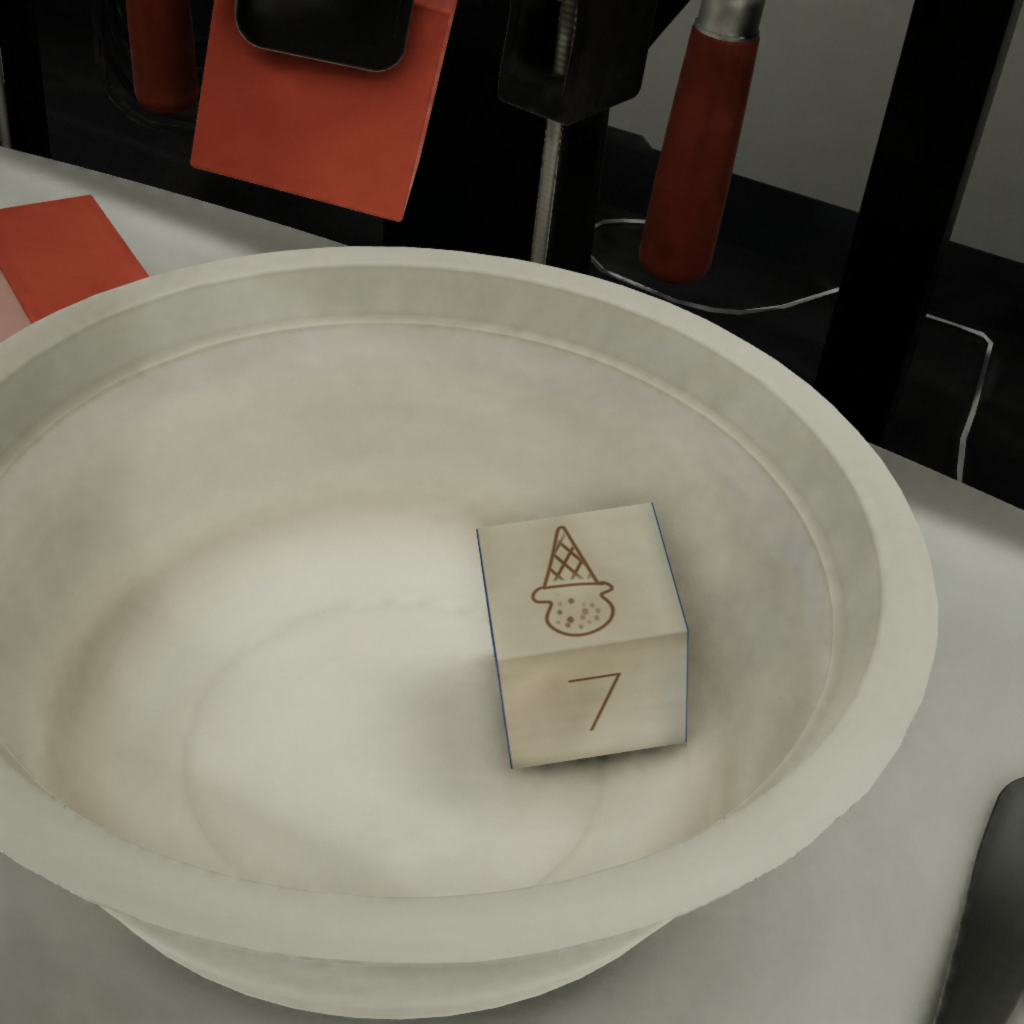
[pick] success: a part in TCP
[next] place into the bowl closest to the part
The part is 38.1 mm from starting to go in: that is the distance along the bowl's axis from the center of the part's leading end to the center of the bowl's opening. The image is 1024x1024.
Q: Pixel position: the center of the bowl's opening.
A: [408, 497]

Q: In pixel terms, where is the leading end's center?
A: [311, 164]

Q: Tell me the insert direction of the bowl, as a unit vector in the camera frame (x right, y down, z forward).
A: [-0.08, 0.78, 0.63]

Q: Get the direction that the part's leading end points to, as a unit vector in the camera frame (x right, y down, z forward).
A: [-0.26, 0.82, 0.50]

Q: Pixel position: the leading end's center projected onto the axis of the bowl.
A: [418, 270]

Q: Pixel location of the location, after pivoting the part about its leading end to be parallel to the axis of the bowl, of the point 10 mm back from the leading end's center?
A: [311, 99]

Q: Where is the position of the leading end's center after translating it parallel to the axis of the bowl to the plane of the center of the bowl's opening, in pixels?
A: [313, 381]

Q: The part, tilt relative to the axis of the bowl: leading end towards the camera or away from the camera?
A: Towards

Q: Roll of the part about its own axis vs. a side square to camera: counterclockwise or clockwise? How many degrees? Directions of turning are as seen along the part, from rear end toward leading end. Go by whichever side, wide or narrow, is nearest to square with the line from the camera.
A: 4.8 deg clockwise

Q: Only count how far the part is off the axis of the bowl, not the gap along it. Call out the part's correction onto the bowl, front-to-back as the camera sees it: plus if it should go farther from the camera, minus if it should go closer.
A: -30.1 mm

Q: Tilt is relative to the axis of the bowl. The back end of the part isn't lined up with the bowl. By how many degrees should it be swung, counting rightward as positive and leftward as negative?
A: -10.9°

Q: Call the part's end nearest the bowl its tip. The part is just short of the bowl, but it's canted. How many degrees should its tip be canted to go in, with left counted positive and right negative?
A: -10.9°
